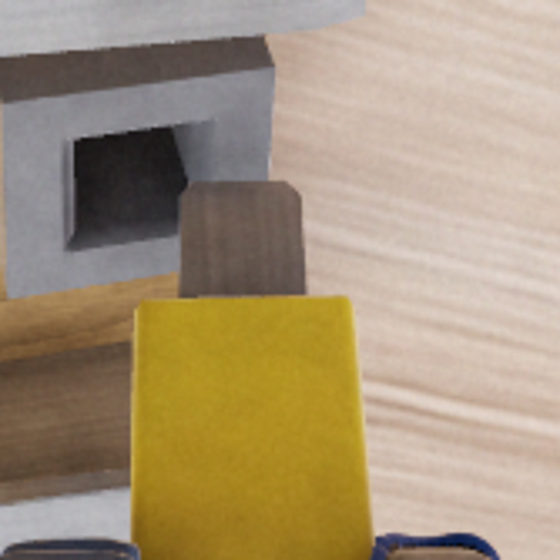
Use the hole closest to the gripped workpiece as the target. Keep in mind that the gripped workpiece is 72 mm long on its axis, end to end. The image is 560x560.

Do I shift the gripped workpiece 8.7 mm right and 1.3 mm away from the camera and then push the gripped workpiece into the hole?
Not yet. That move goes the wrong way. Tilt the gripped workpiece's rear end 12 degrees right, pivoting on its leading end. Move the gripped workpiece 8.7 mm left and 1.3 mm away from the camera. Then push it straight in.

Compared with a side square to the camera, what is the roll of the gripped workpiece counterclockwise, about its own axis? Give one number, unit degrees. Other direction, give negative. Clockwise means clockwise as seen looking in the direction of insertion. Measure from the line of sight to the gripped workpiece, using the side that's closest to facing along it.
-2

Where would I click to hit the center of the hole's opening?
x=139, y=186

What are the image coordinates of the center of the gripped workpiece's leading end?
x=238, y=213

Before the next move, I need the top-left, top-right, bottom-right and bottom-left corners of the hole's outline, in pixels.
x=67, y=143, x=213, y=122, x=208, y=227, x=68, y=248

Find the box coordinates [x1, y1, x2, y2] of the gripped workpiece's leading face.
[184, 174, 293, 251]

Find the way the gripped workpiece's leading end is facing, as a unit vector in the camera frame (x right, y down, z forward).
[-0.07, -0.59, 0.80]

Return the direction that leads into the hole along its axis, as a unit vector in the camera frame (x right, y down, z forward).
[-0.27, -0.57, 0.78]

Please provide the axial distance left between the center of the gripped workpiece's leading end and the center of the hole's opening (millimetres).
9.1 mm

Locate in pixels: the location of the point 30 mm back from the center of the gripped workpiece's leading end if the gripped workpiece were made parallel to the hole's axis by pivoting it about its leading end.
x=315, y=450

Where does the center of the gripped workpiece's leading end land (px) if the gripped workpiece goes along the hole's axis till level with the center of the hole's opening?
x=218, y=152

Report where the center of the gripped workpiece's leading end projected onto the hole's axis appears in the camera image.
x=157, y=249
